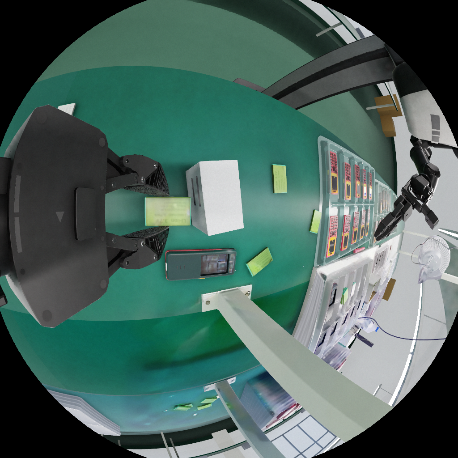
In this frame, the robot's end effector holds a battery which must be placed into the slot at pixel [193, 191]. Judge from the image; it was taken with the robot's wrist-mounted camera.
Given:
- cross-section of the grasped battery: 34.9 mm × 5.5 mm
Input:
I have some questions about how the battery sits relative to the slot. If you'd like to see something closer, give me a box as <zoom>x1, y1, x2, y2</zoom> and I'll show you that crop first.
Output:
<zoom>120, 140, 230, 250</zoom>
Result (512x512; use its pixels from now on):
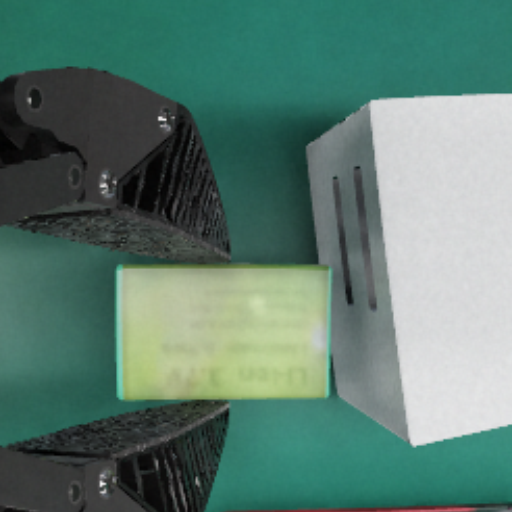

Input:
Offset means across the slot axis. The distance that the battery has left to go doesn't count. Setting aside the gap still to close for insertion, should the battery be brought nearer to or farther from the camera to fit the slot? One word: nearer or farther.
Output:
farther

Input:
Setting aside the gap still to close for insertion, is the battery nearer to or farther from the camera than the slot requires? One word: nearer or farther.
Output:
nearer

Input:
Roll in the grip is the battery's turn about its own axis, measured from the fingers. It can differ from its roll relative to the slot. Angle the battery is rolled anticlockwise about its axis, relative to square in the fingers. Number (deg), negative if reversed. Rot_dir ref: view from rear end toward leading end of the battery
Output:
-5

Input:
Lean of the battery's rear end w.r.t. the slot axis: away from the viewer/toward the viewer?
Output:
Away

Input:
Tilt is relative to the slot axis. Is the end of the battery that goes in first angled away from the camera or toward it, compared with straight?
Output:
toward

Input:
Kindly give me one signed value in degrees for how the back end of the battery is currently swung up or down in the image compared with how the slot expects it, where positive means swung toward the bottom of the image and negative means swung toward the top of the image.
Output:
-10°
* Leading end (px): (329, 331)
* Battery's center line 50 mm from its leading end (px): (139, 332)
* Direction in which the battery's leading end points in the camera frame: [0.95, -0.01, 0.32]
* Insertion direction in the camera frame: [0.89, -0.20, 0.40]
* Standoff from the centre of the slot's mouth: 10.0 mm
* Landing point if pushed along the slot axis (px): (365, 325)
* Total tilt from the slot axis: 12 degrees
